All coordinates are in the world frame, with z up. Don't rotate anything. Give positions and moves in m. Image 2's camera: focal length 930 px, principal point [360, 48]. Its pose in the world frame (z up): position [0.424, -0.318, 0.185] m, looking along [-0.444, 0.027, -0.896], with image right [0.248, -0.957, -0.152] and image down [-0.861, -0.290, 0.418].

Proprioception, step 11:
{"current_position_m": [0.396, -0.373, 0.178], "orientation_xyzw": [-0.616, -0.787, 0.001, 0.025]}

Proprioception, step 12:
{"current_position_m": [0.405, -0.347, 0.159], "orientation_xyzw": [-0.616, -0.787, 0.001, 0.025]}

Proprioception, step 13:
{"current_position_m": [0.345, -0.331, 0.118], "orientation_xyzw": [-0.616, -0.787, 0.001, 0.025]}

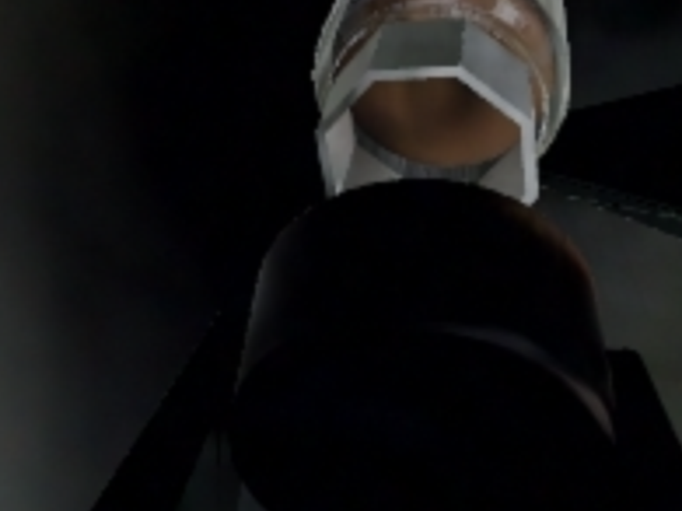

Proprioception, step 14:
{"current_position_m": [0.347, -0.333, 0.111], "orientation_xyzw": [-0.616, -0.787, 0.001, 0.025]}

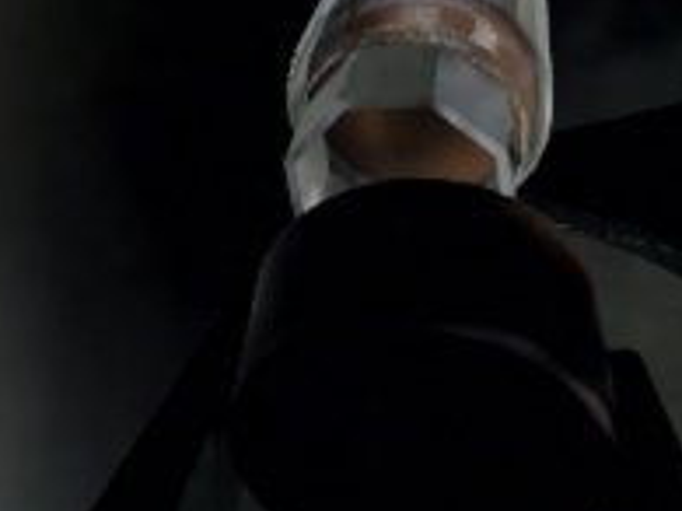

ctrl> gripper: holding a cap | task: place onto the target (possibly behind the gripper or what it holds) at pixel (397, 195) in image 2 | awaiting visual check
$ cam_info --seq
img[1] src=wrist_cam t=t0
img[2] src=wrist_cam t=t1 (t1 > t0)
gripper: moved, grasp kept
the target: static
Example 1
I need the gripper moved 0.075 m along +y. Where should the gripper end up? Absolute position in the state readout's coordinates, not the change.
[0.347, -0.258, 0.111]

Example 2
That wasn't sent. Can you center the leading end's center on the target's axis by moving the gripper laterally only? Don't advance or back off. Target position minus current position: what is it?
[-0.001, 0.005, 0.000]
